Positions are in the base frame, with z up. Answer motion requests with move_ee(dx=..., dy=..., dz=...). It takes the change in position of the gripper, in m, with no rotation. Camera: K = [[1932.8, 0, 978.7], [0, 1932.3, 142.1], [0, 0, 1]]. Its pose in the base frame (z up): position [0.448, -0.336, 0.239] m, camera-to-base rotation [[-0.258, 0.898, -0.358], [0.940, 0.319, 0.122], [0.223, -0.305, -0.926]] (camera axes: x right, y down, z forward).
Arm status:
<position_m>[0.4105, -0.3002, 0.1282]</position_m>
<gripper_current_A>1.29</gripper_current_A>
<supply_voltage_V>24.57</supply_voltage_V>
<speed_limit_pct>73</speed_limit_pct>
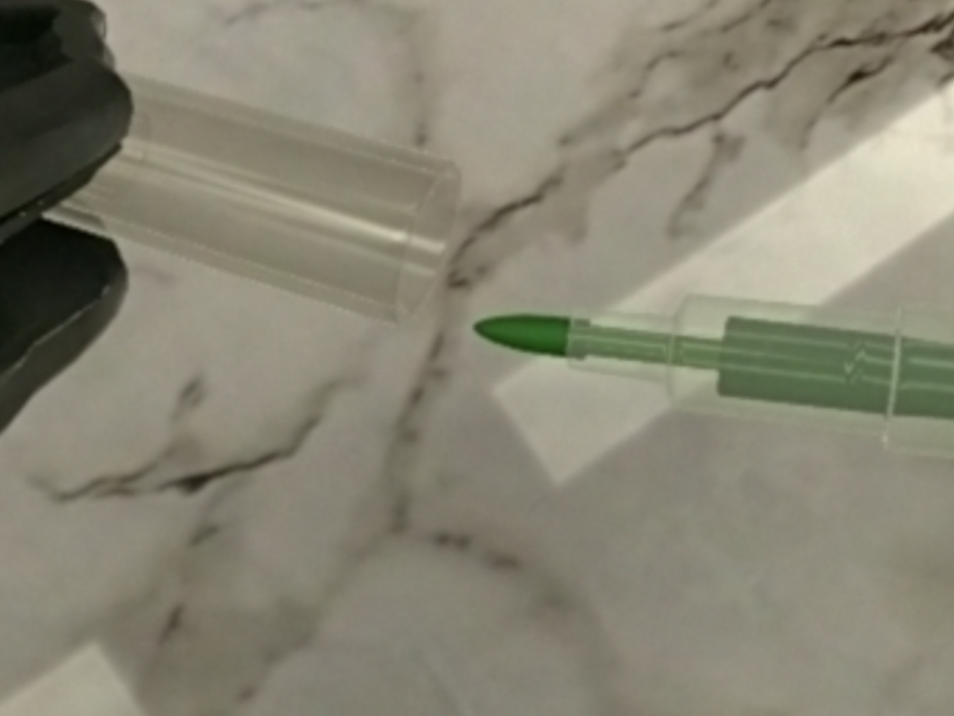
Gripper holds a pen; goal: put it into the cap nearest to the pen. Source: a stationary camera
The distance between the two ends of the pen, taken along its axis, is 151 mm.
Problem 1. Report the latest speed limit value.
73%
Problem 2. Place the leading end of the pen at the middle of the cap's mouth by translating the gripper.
move_ee(dx=-0.0023, dy=-0.0033, dz=0.0083)
